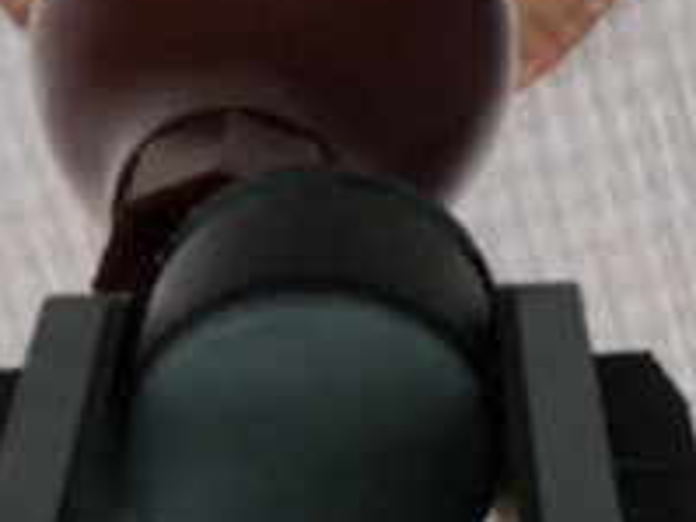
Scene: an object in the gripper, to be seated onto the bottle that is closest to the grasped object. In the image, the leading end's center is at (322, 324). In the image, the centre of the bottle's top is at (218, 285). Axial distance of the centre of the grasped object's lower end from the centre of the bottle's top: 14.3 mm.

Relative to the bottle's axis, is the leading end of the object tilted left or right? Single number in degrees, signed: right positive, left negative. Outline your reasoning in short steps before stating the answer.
Leading end at (322, 324)
10 mm back along its center line: (315, 397)
If it were straight, that would be at (314, 396)
The difference has a component of 2.0 px right
At about 12.9 px/mm, that's 2.0 / 12.9 = 0.2 mm
Its tail end leans asin(0.2 / 10) = 1° that way, so its leading end points left
So: -1
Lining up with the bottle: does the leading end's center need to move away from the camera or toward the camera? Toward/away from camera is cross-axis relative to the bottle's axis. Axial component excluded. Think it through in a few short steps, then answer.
Leading end at (322, 324), bottle at (218, 285)
Gap along the axis ≈ 14.3 mm
Pushed straight on, it lands at (332, 238)
Its miss has a component of 64.7 px toward the camera
Scale that way ≈ 9.68 px/mm
Offset = 64.7 / 9.68 = 6.7 mm
So: Away
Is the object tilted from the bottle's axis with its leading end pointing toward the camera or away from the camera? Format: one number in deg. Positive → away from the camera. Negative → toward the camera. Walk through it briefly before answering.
Leading end at (322, 324)
10 mm back along its center line: (315, 397)
If it were straight, that would be at (314, 396)
The difference has a component of 1.5 px away from the camera
At about 11.34 px/mm, that's 1.5 / 11.34 = 0.1 mm
Its tail end leans asin(0.1 / 10) = 1° that way, so its leading end points toward the camera
So: -1
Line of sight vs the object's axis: 33°
